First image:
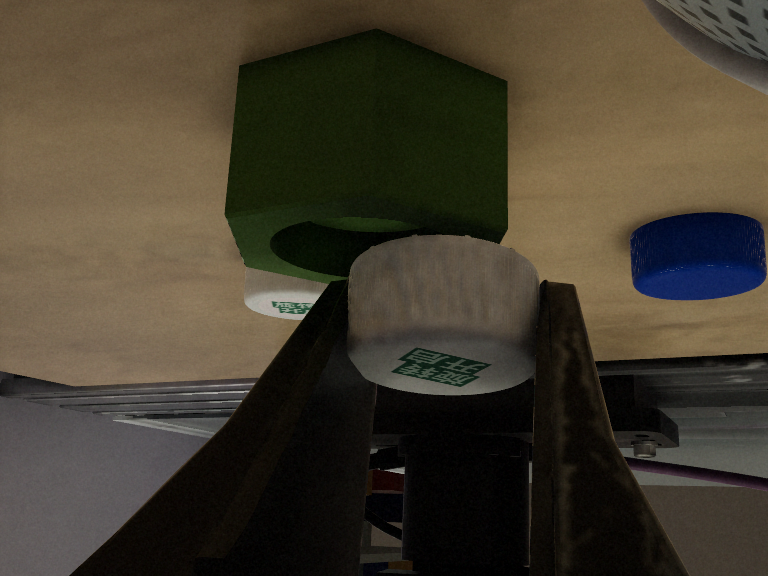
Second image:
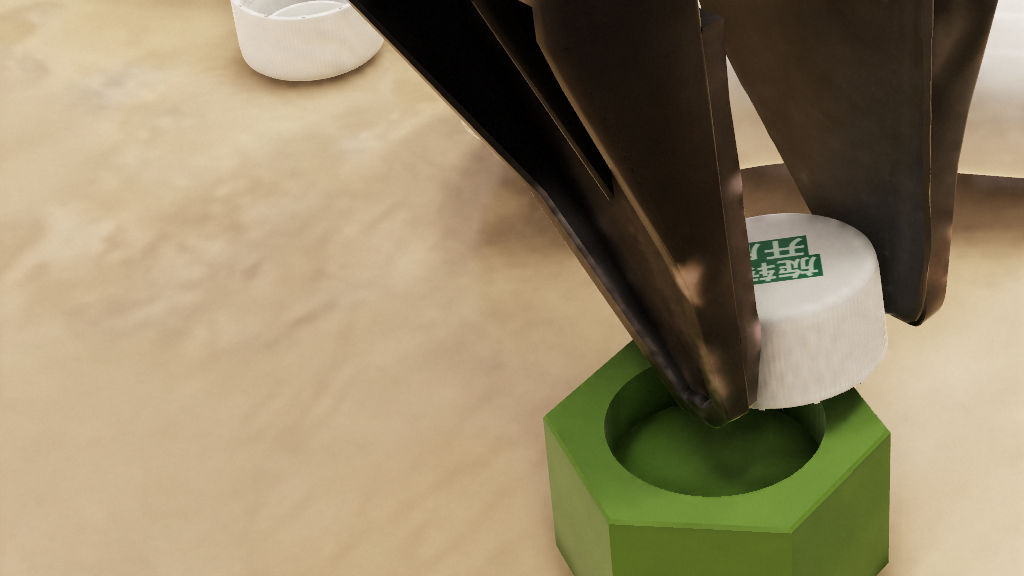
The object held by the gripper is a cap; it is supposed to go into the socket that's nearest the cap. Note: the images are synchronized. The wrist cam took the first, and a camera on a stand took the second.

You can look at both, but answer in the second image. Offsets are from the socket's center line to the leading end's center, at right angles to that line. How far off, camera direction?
8.9 mm too far from the camera.

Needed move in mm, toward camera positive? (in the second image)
8.9 mm

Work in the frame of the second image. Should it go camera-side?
Yes.

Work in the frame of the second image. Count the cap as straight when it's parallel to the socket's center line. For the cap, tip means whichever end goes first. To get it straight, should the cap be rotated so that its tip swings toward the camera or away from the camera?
Away from the camera

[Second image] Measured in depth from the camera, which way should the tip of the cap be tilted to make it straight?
Away from the camera

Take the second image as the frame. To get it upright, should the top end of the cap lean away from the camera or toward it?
toward

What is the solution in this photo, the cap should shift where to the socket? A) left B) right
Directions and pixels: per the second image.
A

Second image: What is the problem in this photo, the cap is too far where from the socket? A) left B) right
B

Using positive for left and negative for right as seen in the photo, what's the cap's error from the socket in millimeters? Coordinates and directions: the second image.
-10.0 mm

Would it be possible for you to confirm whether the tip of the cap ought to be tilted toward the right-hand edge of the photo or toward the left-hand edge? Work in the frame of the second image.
It ought to be tilted toward the left-hand edge.
